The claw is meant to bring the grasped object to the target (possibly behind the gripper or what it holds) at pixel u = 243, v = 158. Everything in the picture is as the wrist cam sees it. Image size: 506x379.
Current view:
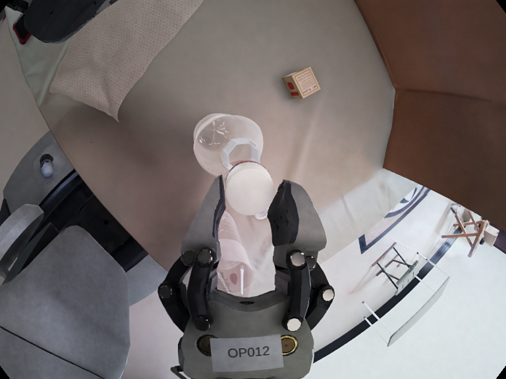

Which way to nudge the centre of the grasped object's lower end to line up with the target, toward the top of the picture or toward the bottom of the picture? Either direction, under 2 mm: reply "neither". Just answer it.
Up
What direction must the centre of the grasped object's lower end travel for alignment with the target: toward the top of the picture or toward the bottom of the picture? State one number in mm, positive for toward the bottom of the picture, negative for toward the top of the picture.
-15.6
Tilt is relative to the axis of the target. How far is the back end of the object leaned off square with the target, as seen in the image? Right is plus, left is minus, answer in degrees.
-14°
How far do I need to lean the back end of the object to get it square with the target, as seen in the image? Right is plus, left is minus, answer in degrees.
14°
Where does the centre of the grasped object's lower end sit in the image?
[248, 183]
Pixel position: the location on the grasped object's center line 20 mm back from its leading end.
[249, 191]
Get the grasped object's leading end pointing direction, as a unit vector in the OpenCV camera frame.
[-0.04, -0.27, 0.96]
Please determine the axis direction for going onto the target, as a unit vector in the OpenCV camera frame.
[-0.29, -0.36, 0.89]
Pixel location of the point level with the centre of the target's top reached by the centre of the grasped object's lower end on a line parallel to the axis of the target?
[244, 179]
